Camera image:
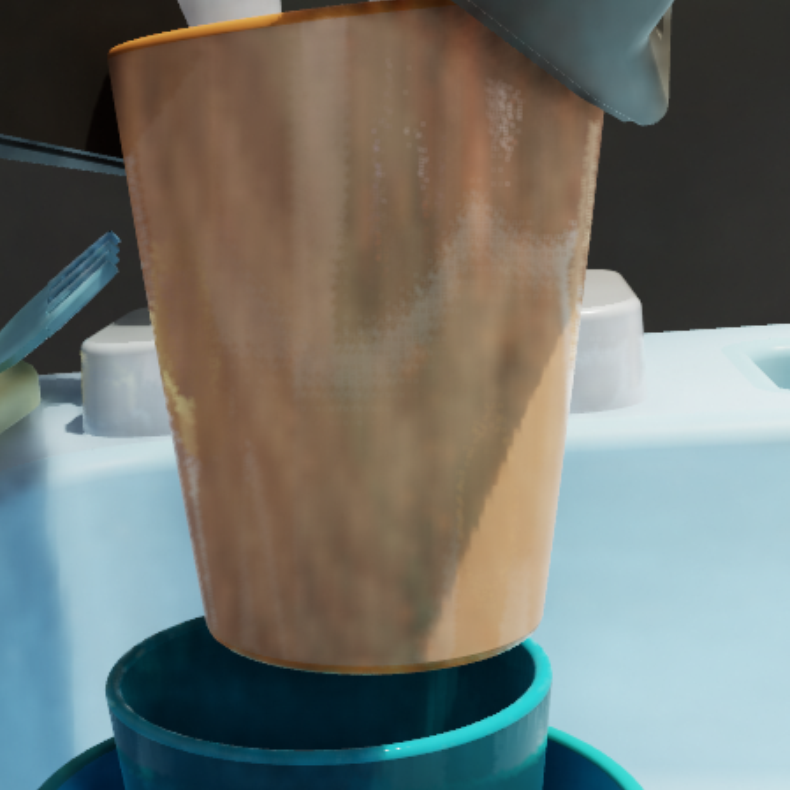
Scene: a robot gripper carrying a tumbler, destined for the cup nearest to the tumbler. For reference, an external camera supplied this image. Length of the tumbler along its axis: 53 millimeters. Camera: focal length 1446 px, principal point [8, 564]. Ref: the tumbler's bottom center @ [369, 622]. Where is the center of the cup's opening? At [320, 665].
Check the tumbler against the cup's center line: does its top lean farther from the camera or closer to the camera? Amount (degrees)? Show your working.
If it were straight, the tumbler would be seen about 70° from end-on
It's seen about 72° from end-on
Its top leans 72 - 70 = 2° farther from the camera, so its bottom points closer to the camera
Answer: farther, 2 degrees

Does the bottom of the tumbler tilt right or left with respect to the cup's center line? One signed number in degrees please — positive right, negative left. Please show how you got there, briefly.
Bottom at [369, 622]
50 mm back along its center line: [351, 57]
If it were straight, that would be at [341, 58]
The difference has a component of 11.1 px right
At about 12.34 px/mm, that's 11.1 / 12.34 = 0.9 mm
Its top leans asin(0.9 / 50) = 1° that way, so its bottom points left
Answer: -1
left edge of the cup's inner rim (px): [120, 672]
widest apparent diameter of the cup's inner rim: 414 px
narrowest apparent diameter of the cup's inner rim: 149 px
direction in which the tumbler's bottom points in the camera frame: [0.10, 0.96, 0.26]
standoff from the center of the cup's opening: 3.9 mm
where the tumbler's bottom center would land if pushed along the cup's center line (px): [371, 661]
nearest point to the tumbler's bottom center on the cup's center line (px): [318, 626]
